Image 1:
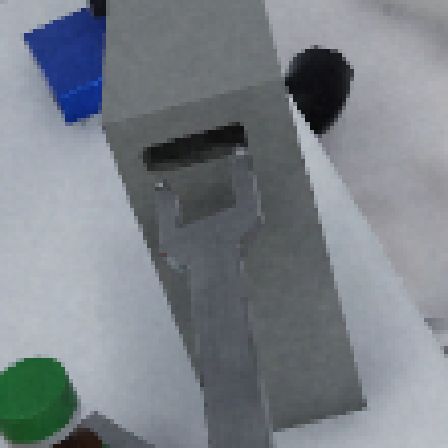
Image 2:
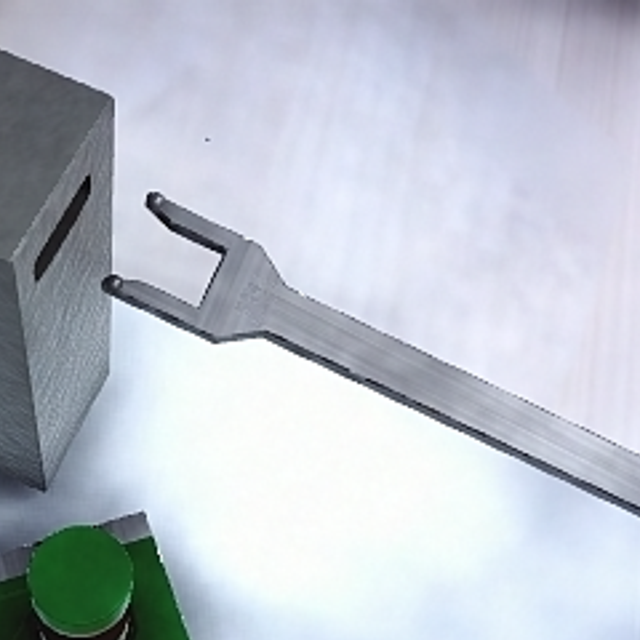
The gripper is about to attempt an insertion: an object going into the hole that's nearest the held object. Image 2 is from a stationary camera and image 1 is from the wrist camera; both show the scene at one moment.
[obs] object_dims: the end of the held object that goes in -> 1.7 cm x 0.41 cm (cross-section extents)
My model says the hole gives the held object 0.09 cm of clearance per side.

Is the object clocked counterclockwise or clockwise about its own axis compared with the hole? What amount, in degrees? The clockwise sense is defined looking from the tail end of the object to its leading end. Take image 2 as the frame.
Counterclockwise, 9°

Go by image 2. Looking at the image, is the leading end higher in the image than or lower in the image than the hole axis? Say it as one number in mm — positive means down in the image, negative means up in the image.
-2.1

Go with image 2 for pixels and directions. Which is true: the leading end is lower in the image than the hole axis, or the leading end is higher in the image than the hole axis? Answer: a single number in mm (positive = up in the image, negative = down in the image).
2.1

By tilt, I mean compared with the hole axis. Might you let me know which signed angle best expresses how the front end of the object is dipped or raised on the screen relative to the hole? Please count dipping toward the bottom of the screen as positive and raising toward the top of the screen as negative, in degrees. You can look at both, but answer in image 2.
-3°

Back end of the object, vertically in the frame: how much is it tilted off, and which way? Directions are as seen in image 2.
3°, down

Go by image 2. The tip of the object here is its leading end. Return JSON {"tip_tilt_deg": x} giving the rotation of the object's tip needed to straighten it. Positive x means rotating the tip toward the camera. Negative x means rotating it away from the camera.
{"tip_tilt_deg": -5}

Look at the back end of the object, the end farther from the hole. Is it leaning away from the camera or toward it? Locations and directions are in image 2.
Away

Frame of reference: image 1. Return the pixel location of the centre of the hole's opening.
[195, 149]

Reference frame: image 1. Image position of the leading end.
[201, 166]

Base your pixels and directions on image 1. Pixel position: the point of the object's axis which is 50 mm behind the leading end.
[232, 395]

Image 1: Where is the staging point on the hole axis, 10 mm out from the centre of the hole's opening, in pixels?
[197, 180]

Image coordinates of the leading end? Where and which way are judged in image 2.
[125, 238]

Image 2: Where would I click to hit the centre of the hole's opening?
[63, 228]

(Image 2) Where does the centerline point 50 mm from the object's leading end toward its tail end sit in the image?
[435, 386]

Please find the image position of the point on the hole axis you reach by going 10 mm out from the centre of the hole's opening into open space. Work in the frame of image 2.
[126, 255]

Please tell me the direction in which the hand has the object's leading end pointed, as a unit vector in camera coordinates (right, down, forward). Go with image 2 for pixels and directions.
[-0.91, -0.42, -0.06]

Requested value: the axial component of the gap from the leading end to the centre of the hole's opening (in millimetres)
9.3 mm

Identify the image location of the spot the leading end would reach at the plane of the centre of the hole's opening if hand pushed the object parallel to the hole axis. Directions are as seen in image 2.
[66, 214]

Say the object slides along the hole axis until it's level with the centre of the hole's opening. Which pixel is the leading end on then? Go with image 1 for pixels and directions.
[198, 138]

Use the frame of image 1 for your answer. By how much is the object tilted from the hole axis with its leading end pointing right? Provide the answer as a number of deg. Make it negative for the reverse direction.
-1
